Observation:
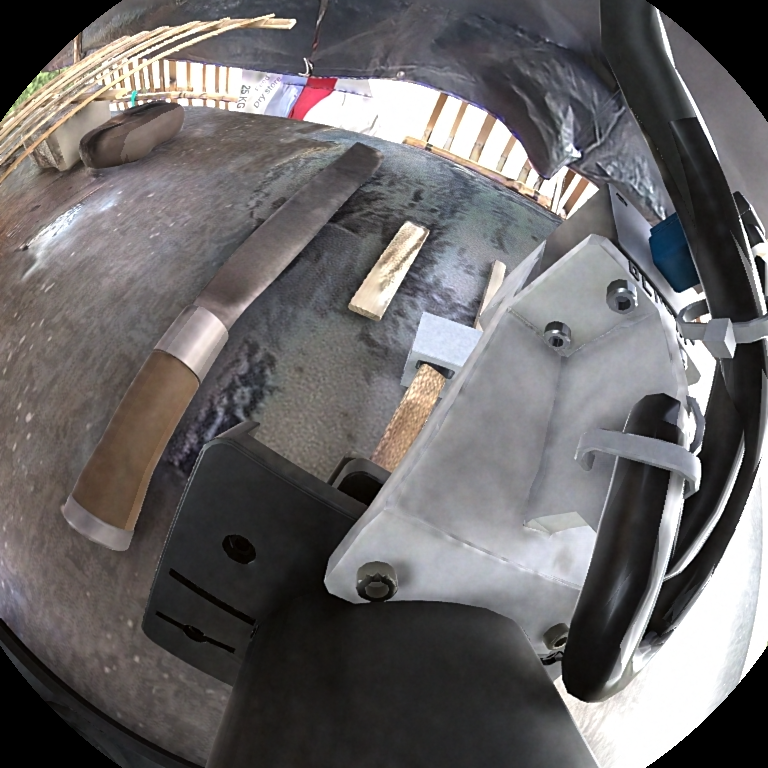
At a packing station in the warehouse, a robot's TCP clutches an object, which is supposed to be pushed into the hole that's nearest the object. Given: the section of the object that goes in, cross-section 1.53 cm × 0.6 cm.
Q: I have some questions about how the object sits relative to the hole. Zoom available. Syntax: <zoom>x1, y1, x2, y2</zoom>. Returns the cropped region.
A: <zoom>340, 330, 480, 470</zoom>
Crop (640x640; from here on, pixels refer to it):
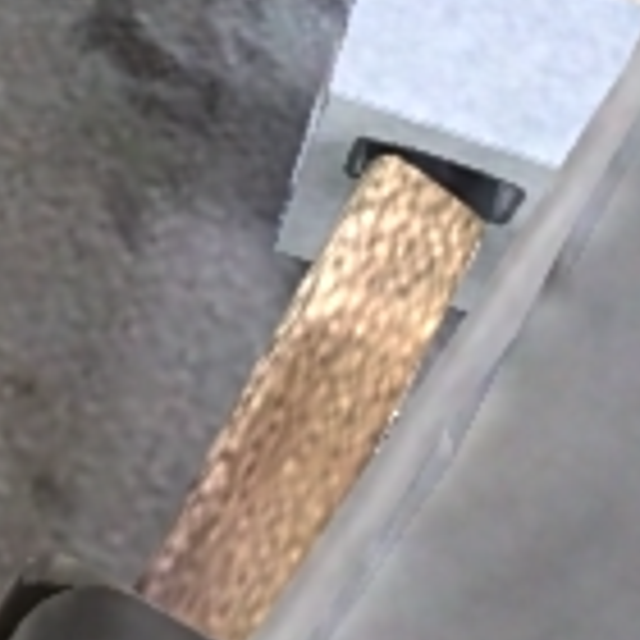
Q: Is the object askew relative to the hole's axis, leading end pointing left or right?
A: right
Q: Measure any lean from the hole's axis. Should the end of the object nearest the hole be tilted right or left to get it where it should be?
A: left
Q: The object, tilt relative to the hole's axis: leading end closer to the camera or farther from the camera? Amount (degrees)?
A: closer, 7°
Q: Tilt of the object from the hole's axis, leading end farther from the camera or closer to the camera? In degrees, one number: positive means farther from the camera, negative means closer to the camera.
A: -7
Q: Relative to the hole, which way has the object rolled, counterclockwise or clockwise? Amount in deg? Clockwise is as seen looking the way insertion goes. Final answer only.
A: clockwise, 19°
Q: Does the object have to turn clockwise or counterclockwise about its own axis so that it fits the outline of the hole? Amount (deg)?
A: counterclockwise, 19°
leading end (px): [429, 193]
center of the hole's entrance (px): [434, 180]
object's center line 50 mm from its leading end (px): [226, 579]
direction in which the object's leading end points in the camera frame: [0.47, -0.82, 0.32]
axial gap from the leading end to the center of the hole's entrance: 0.002 m
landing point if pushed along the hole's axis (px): [432, 178]
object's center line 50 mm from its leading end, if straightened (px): [323, 603]
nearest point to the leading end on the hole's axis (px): [431, 194]
